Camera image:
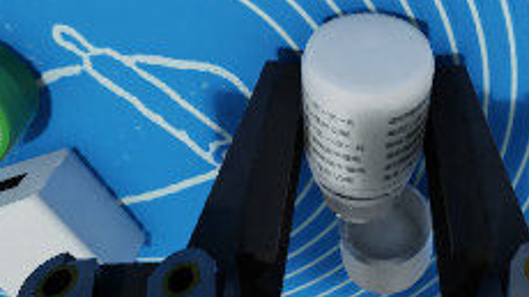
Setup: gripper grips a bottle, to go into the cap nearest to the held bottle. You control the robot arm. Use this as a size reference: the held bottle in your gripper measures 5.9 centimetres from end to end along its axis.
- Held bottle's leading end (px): [361, 186]
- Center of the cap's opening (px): [385, 218]
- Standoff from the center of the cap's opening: 13.1 mm
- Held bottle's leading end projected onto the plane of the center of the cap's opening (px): [363, 214]
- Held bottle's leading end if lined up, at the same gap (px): [383, 191]
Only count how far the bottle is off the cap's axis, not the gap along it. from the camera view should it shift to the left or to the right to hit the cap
to the right
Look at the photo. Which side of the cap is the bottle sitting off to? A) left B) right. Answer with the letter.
A
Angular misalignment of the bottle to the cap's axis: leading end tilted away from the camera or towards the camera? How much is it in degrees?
5 degrees away
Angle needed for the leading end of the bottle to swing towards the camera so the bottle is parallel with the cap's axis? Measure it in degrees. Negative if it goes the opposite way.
+5
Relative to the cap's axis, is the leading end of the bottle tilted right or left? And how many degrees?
5 degrees left
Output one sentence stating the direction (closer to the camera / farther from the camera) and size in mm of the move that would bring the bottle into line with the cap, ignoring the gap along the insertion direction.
Move it 2.7 mm closer to the camera.
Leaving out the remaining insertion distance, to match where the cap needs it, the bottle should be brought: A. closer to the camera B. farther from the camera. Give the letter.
A
